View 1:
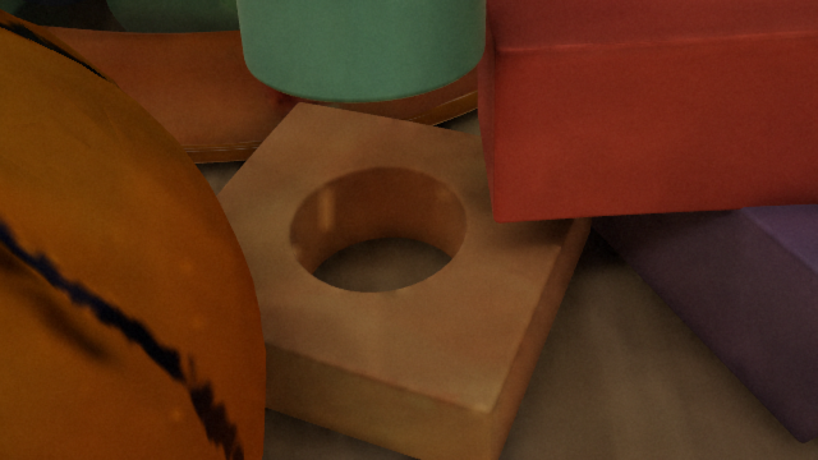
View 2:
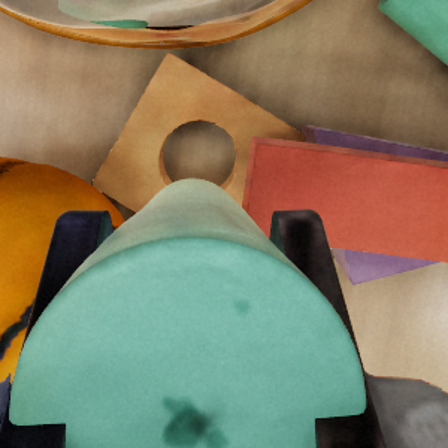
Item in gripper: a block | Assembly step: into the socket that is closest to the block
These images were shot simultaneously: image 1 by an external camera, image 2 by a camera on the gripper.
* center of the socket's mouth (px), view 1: (379, 225)
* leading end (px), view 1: (365, 52)
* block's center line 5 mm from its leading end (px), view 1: (363, 21)
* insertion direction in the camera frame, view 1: [0.05, 0.75, 0.66]
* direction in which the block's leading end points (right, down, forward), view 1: [0.03, 0.82, 0.56]
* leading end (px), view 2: (192, 226)
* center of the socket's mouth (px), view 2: (198, 161)
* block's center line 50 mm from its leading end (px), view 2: (191, 247)
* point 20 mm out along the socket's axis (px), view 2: (197, 167)
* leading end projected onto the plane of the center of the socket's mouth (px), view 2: (197, 200)
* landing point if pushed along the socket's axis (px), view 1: (388, 288)
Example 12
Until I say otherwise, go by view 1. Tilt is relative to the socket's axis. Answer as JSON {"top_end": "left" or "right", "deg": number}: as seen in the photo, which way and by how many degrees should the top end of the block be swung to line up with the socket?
{"top_end": "left", "deg": 2}
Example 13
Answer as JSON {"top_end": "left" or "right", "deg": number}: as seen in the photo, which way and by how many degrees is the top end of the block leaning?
{"top_end": "right", "deg": 2}
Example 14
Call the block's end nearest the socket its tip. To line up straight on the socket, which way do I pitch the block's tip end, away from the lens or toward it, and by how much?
Away from the lens, 7°
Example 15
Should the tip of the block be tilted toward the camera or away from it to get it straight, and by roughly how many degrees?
Away from the camera, 7°
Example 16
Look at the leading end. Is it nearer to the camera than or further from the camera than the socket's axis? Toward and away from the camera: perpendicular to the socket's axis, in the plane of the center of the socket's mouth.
nearer
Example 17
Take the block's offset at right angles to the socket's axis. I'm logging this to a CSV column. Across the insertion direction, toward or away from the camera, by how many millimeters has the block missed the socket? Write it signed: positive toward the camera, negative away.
19
